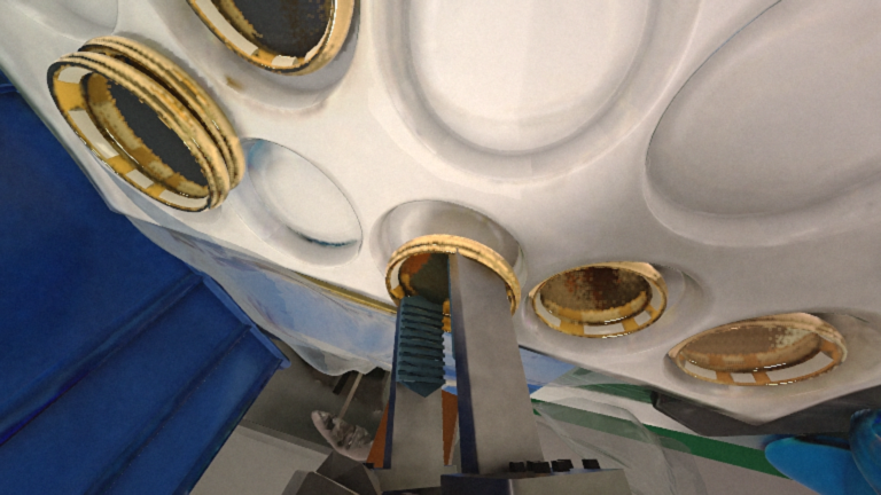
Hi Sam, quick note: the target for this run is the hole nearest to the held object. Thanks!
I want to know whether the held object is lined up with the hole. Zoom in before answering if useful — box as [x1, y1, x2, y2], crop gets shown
[270, 80, 620, 430]
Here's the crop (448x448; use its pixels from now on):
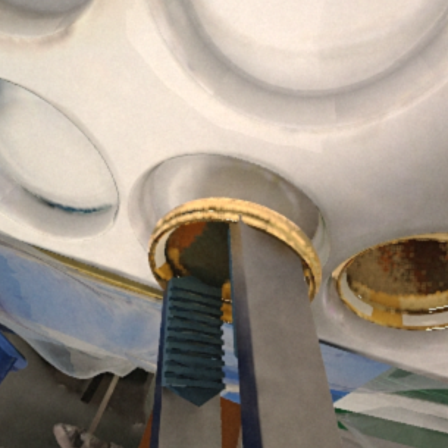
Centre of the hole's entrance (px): [223, 238]
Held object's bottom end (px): [234, 258]
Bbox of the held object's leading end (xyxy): [156, 194, 319, 306]
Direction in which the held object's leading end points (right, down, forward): [0.23, -0.66, 0.71]
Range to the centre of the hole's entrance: 14.5 cm
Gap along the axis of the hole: 10 mm
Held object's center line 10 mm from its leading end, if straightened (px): [228, 278]
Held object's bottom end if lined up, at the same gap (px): [217, 255]
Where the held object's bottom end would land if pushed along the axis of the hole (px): [239, 241]
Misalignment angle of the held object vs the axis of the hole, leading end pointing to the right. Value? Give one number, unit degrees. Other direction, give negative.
-0.9
